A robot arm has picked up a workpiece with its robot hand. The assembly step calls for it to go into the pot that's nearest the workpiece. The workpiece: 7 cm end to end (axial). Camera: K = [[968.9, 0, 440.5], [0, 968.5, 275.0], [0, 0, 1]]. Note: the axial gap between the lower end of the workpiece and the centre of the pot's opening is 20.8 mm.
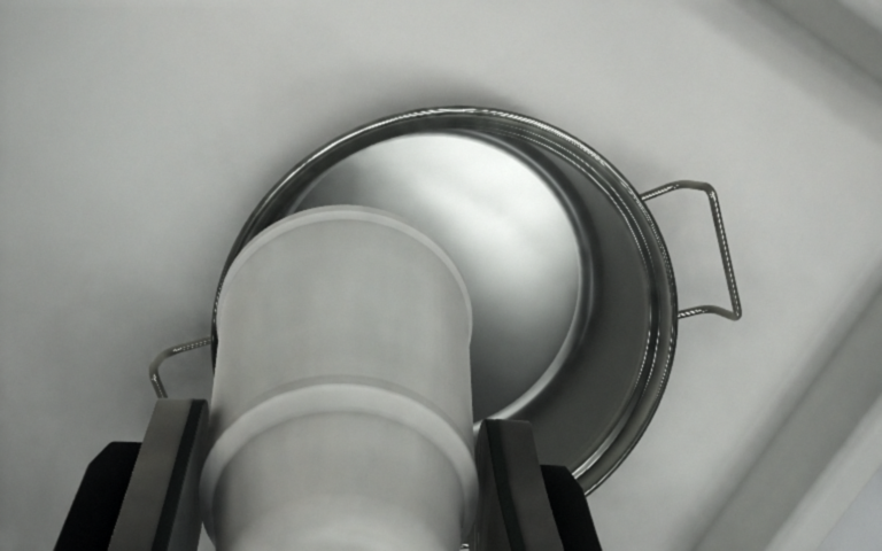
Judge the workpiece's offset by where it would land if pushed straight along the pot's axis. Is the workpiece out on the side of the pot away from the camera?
No
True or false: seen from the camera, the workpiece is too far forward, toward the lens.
True
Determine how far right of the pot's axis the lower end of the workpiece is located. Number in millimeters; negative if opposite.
-18.2
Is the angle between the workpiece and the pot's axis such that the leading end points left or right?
Right
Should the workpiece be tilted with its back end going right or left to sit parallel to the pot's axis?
Right
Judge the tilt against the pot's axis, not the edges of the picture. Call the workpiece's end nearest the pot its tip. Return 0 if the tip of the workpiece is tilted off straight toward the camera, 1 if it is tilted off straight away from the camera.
0
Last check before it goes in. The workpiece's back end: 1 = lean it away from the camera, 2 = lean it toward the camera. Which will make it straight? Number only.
2
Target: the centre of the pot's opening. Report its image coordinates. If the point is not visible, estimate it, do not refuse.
(453, 344)
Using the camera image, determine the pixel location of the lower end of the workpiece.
(346, 319)
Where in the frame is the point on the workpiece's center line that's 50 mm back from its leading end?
(340, 501)
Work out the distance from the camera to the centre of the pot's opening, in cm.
20.4 cm
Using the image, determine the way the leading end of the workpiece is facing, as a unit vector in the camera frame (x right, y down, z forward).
[-0.07, -0.46, 0.89]
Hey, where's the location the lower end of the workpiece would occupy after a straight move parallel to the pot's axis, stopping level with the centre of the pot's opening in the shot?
(339, 285)
